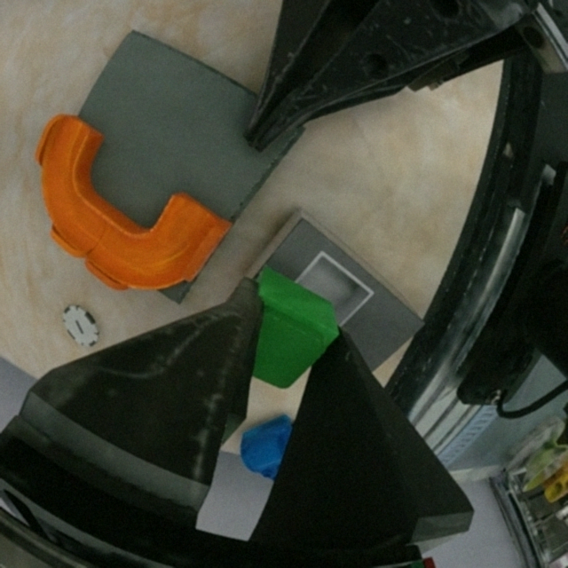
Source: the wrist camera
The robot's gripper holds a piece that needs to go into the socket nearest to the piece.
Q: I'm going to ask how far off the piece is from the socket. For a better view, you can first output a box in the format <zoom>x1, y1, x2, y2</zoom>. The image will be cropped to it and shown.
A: <zoom>120, 100, 460, 440</zoom>
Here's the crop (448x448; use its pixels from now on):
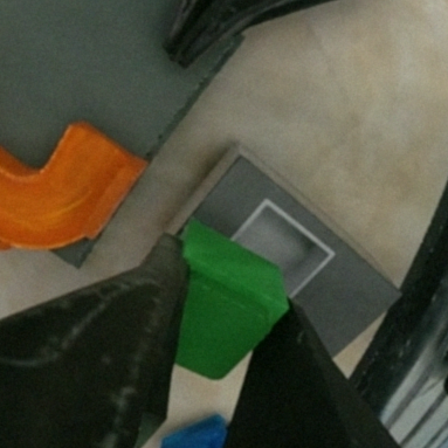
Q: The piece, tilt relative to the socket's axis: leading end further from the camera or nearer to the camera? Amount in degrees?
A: Nearer, 4°
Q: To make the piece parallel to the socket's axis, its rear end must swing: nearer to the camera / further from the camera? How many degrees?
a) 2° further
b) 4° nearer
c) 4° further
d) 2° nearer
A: b
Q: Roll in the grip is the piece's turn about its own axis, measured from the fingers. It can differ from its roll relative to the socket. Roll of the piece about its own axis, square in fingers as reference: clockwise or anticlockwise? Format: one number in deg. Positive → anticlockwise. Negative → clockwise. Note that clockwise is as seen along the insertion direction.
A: -1
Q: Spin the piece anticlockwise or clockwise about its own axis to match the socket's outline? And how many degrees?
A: Clockwise, 6°
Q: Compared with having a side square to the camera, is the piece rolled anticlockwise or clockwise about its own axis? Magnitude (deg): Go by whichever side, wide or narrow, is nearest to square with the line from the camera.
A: Clockwise, 26°
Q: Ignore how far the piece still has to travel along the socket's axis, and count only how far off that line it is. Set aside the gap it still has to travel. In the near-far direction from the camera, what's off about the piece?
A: It's too near the camera.
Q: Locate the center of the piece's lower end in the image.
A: (208, 281)
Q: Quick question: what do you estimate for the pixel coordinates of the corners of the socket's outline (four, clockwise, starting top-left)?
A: (267, 203), (330, 254), (270, 314), (207, 270)
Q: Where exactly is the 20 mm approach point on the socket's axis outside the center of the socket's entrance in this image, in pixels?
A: (275, 291)
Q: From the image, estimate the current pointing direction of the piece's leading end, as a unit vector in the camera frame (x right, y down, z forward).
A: [0.04, -0.47, 0.88]
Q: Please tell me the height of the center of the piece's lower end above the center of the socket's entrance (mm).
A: 22.3 mm
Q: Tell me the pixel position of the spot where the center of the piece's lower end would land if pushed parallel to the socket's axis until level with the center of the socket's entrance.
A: (211, 250)
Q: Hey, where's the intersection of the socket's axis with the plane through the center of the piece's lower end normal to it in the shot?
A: (276, 295)
